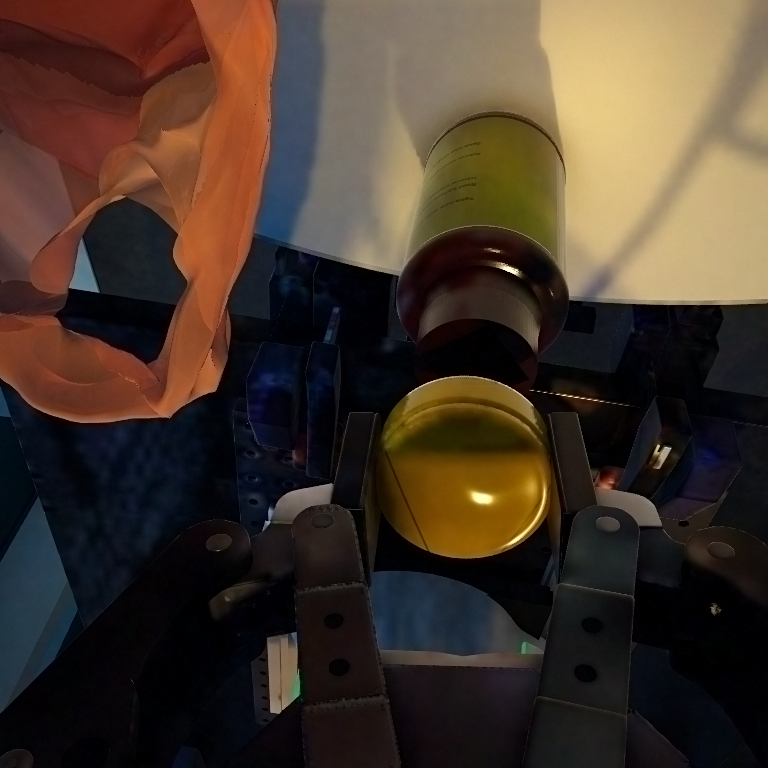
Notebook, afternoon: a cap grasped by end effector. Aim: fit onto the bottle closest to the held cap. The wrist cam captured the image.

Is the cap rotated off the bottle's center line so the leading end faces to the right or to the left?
Left
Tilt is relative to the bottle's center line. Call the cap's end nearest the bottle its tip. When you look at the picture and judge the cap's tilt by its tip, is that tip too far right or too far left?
The tip is too far left.
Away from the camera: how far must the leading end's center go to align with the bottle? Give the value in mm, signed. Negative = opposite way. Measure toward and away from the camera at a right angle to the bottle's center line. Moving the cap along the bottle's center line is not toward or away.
0.5
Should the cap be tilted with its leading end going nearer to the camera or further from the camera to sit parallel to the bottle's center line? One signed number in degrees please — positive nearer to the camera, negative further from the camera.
16
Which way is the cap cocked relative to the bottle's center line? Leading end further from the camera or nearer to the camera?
Further
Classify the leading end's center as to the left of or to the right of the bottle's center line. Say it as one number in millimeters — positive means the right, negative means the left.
-0.4
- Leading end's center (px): x=464, y=451
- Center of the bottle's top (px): x=474, y=366
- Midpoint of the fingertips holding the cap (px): x=463, y=446
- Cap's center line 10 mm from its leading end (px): x=463, y=474
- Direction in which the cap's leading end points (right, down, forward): [0.10, -0.46, 0.88]
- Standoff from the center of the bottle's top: 30.7 mm
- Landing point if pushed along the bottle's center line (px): x=473, y=365
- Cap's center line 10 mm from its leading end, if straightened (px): x=460, y=483
